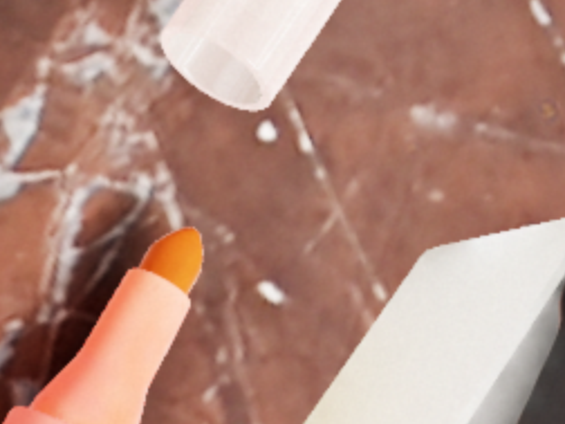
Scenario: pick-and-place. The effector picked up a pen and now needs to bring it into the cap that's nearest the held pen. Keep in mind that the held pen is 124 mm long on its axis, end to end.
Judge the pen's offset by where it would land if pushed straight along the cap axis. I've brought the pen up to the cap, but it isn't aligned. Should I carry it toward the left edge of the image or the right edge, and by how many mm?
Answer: The left edge, 7.7 mm

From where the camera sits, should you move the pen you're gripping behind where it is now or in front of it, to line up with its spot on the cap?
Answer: In front

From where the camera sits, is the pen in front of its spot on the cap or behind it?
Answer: behind

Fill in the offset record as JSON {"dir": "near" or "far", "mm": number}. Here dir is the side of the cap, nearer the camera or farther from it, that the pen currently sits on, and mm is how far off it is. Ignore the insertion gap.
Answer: {"dir": "far", "mm": 1.8}

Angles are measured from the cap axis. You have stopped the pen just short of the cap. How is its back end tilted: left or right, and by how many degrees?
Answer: Right, 4.2°

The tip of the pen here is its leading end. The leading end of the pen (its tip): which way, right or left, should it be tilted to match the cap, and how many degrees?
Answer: Right, 4.2°

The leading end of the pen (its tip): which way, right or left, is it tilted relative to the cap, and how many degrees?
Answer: Left, 4.2°
